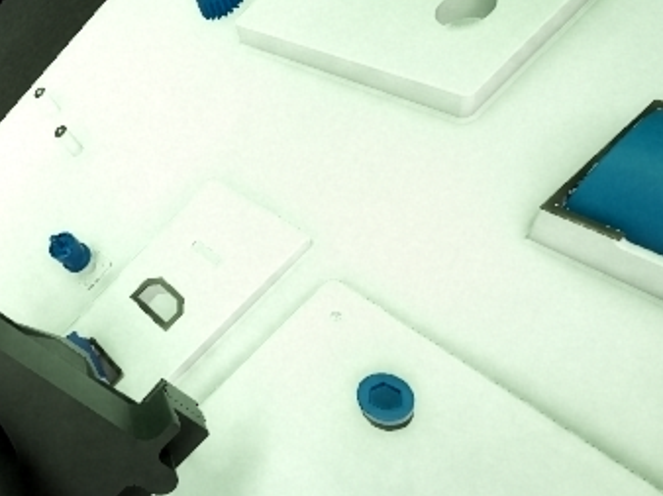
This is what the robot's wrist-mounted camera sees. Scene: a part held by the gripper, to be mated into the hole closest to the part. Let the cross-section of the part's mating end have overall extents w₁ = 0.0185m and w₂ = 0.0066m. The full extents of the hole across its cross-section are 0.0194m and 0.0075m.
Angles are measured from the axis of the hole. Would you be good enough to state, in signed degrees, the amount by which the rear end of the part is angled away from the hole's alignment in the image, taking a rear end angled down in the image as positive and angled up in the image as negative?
+12°
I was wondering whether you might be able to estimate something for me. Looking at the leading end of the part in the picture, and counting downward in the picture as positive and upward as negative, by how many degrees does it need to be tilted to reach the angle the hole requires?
+12°
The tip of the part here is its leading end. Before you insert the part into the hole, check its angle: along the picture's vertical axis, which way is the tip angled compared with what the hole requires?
Up
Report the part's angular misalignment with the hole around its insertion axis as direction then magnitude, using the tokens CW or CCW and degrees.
CW 16
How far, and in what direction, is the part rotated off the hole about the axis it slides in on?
16 degrees clockwise
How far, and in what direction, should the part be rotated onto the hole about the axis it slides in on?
16 degrees counterclockwise
